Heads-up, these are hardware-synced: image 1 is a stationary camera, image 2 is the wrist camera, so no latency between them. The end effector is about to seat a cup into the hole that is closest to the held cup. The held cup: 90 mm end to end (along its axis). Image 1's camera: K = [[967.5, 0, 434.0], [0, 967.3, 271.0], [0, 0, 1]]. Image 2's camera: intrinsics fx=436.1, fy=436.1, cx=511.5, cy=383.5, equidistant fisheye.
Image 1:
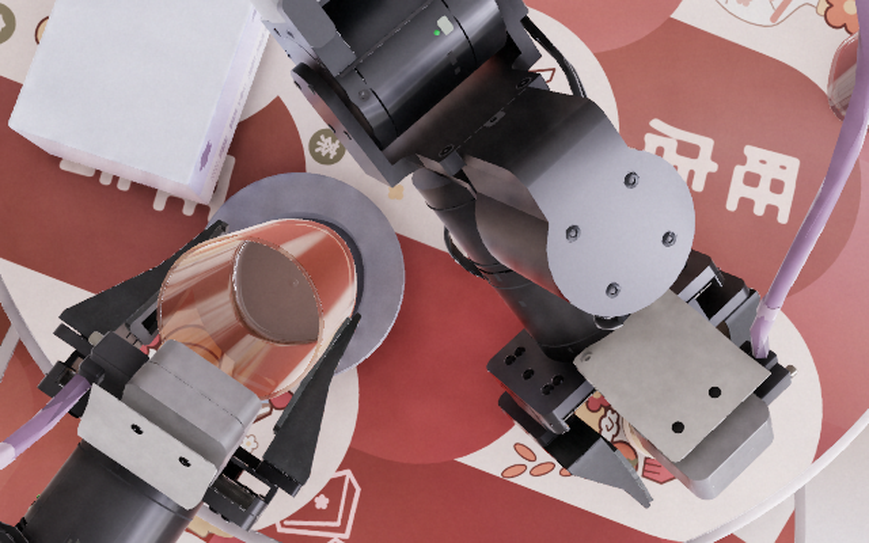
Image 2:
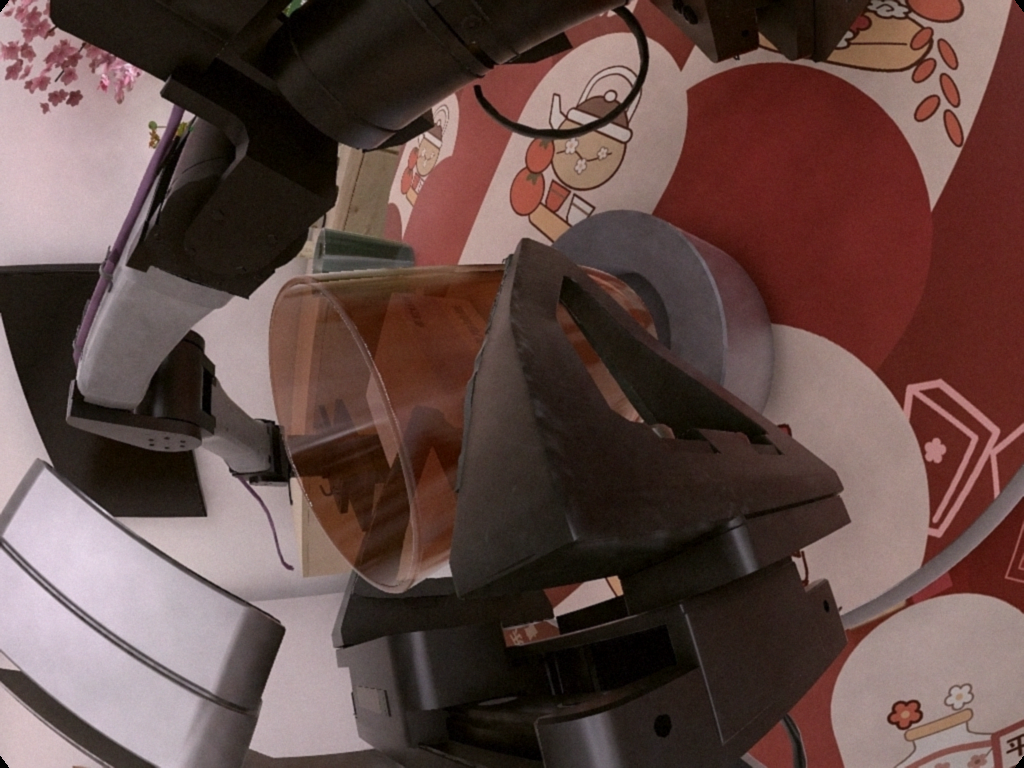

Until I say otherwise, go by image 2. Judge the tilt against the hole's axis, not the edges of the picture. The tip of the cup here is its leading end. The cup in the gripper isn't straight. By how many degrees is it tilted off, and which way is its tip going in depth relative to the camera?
12°, tip away from the camera
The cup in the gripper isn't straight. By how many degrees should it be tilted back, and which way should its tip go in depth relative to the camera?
12°, tip toward the camera
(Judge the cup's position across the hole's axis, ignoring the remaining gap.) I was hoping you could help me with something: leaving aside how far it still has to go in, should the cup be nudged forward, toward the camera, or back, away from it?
back
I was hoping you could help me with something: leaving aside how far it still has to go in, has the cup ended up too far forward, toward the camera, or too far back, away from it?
forward
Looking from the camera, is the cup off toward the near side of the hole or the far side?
Near side
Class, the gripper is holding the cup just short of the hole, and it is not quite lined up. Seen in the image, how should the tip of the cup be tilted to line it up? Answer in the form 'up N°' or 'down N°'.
down 13°
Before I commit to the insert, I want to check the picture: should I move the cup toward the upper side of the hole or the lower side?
Move it toward the upper side in the picture.
